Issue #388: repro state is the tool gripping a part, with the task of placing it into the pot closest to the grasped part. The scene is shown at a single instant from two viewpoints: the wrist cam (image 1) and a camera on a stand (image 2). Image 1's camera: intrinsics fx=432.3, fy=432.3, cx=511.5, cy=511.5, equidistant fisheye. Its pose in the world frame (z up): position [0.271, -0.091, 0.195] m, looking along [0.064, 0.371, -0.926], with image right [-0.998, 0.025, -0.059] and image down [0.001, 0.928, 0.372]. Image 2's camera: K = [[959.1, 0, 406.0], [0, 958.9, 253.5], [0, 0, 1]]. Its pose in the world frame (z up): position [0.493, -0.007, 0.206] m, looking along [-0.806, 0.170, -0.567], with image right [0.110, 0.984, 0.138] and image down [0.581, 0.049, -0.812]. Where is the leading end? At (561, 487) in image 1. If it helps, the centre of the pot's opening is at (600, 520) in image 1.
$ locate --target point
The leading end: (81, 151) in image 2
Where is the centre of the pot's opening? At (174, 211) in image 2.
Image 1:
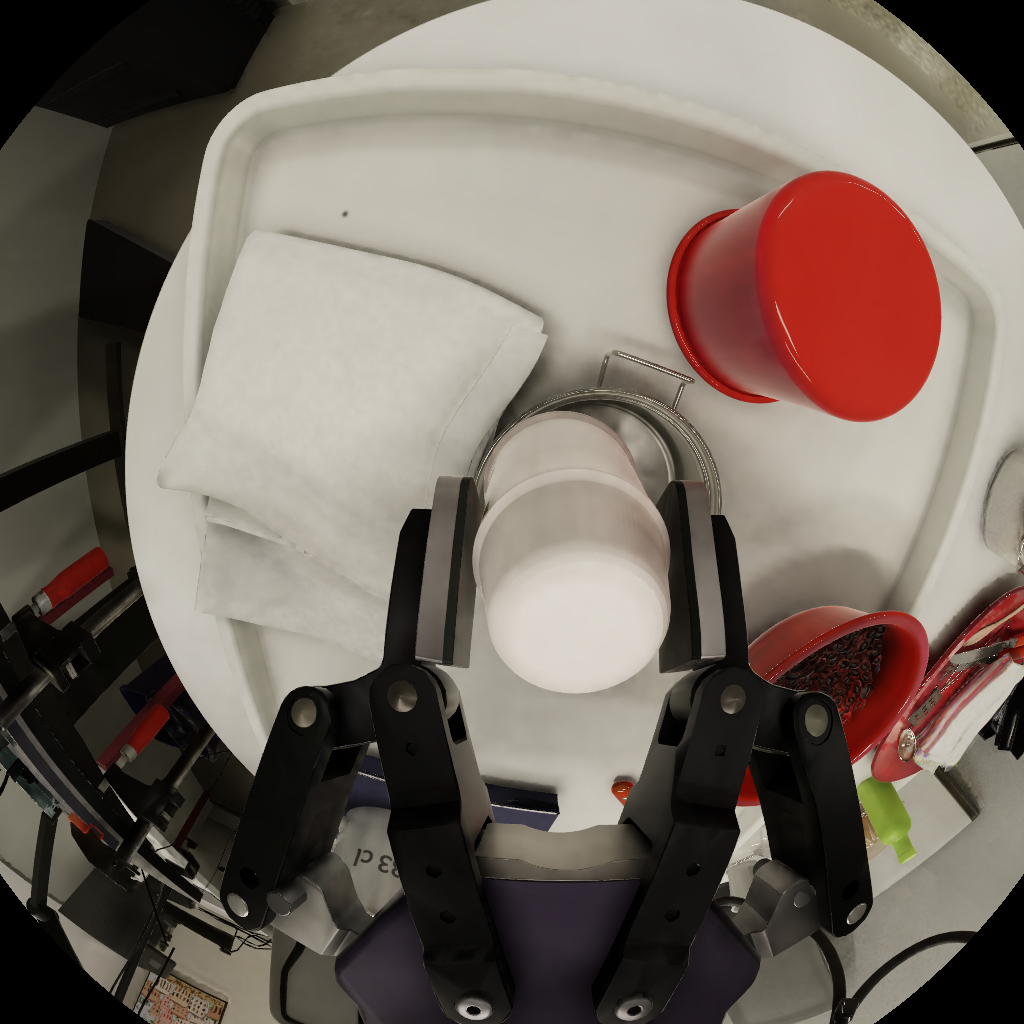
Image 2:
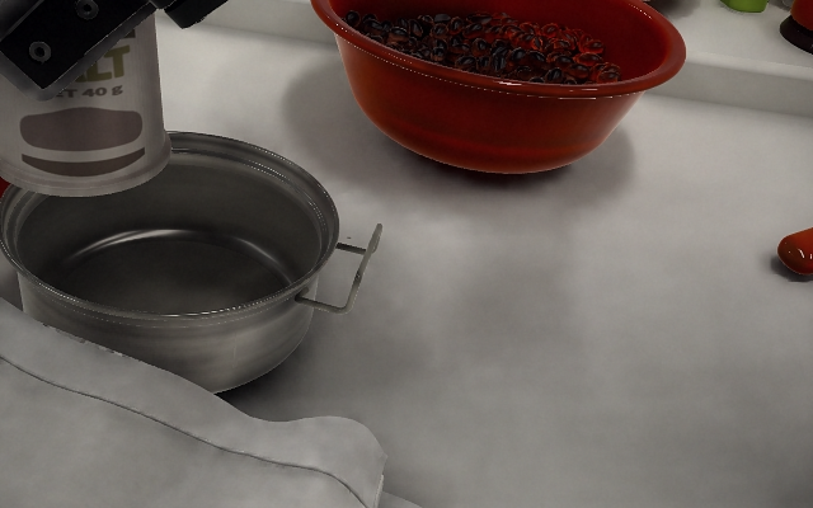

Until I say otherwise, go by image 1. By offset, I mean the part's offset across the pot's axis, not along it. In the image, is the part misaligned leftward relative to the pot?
Yes
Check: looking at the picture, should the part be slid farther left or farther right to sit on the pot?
Farther right
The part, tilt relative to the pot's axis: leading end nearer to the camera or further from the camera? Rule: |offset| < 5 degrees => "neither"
neither
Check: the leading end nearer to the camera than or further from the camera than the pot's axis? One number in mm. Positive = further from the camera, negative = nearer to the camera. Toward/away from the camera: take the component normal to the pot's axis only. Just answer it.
-26
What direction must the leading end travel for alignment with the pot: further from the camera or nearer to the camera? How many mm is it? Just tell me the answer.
26 mm further
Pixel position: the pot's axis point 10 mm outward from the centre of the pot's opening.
(603, 531)
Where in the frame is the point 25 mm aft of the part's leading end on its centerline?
(566, 519)
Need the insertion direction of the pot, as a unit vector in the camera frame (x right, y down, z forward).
[0.06, -0.37, 0.93]
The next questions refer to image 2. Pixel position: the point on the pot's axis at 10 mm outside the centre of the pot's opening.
(174, 182)
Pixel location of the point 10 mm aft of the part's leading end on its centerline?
(79, 117)
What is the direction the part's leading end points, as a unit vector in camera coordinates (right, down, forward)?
[-0.13, 0.81, 0.57]
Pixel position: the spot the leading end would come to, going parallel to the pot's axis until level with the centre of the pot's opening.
(87, 238)
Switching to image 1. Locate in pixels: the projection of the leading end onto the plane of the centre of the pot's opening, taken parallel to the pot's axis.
(557, 462)
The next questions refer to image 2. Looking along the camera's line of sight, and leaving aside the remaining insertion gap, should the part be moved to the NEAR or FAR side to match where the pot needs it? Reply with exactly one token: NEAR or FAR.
FAR
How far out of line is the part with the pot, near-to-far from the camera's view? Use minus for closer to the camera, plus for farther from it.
-13 mm
